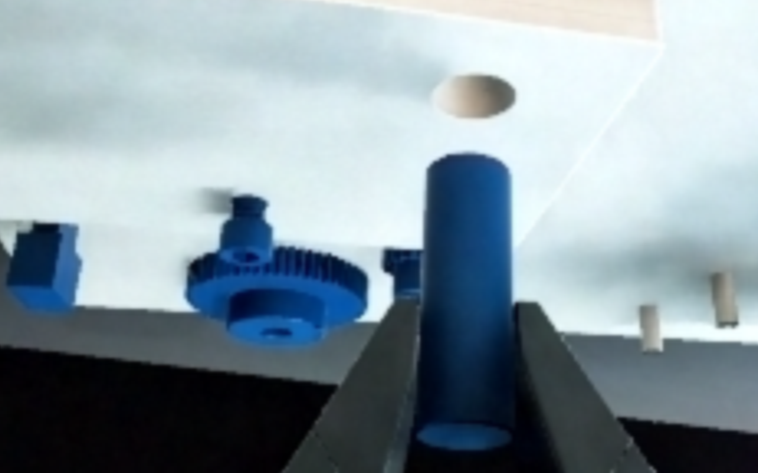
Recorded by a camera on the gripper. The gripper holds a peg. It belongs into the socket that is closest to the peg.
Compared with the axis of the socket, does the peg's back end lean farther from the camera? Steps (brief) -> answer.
If it were straight, the peg would be seen about 63° from end-on
It's seen about 58° from end-on
Its back end leans 63 - 58 = 5° closer to the camera, so its leading end points farther from the camera
Answer: no

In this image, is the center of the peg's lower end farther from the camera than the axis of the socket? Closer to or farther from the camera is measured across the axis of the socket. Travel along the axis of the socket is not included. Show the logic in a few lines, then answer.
Leading end at (468, 174), socket at (474, 98)
Gap along the axis ≈ 19.5 mm
Pushed straight in, it lands at (466, 86)
Its miss has a component of 12.4 px closer to the camera
Scale that way ≈ 2.76 px/mm
Offset = 12.4 / 2.76 = 4.5 mm
Answer: no
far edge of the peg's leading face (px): (468, 196)
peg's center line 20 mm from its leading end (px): (466, 270)
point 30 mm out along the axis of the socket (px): (477, 235)
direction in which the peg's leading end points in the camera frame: [0.02, -0.87, 0.49]
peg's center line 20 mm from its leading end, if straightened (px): (470, 274)
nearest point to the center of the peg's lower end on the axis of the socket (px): (476, 185)
